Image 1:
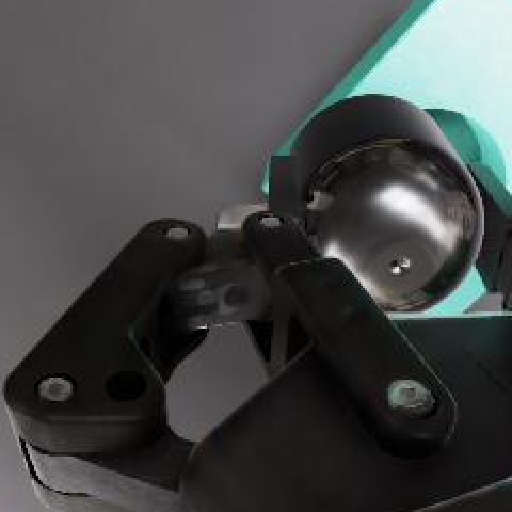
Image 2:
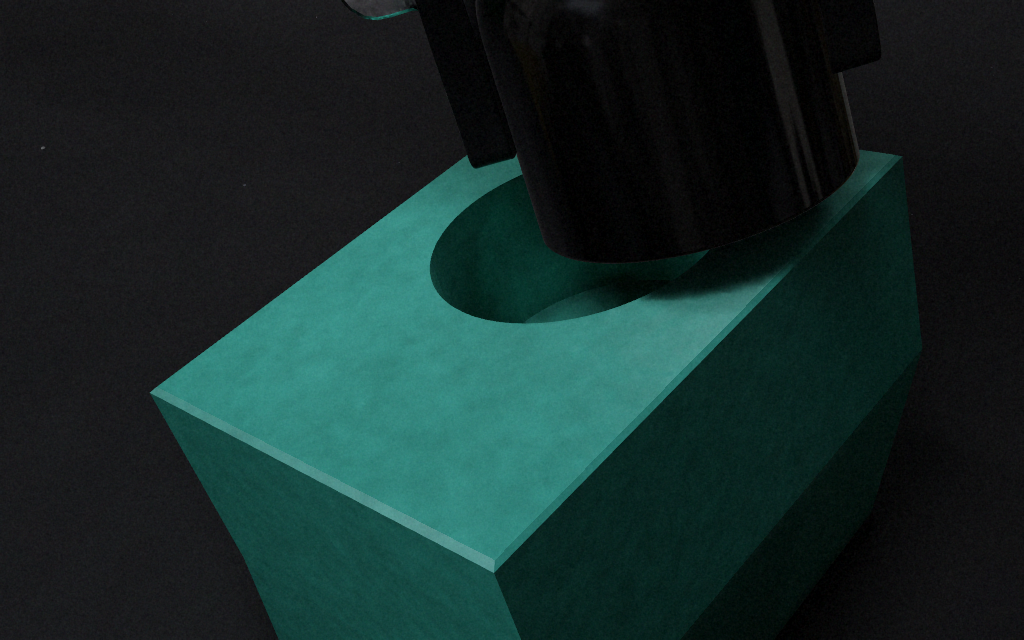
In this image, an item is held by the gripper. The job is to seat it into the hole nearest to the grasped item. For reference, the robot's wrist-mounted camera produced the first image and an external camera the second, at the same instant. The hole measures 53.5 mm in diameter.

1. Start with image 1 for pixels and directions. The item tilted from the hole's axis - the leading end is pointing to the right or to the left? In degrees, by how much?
3° left

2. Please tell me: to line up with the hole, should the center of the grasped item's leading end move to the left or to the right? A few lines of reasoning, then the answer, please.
Leading end at (369, 174), hole at (430, 189)
Gap along the axis ≈ 5.9 mm
Pushed straight in, it lands at (367, 169)
Its miss has a component of 64.7 px to the left
Scale that way ≈ 2.99 px/mm
Offset = 64.7 / 2.99 = 21.6 mm
So: Right

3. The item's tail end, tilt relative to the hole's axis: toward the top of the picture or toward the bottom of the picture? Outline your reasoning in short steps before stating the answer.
Leading end at (369, 174)
50 mm back along its center line: (397, 260)
If it were straight, that would be at (391, 226)
The difference has a component of 35.2 px toward the bottom of the picture
At about 3.94 px/mm, that's 35.2 / 3.94 = 8.9 mm
Its tail end leans asin(8.9 / 50) = 10° that way, so its leading end points toward the top of the picture
So: Down

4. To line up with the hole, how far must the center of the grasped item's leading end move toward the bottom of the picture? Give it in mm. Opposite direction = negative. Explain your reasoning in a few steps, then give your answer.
Leading end at (369, 174), hole at (430, 189)
Gap along the axis ≈ 5.9 mm
Pushed straight in, it lands at (367, 169)
Its miss has a component of 18.6 px toward the top of the picture
Scale that way ≈ 2.97 px/mm
Offset = 18.6 / 2.97 = 6.3 mm
So: 6.3
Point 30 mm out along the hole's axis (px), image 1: (452, 217)
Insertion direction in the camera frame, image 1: [0.08, -0.21, 0.98]
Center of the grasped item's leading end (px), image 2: (696, 190)
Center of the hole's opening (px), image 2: (576, 229)
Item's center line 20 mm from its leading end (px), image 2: (665, 75)
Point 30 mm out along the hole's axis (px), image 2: (531, 74)
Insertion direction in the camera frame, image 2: [0.27, 0.79, 0.55]
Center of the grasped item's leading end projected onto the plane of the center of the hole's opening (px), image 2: (702, 220)
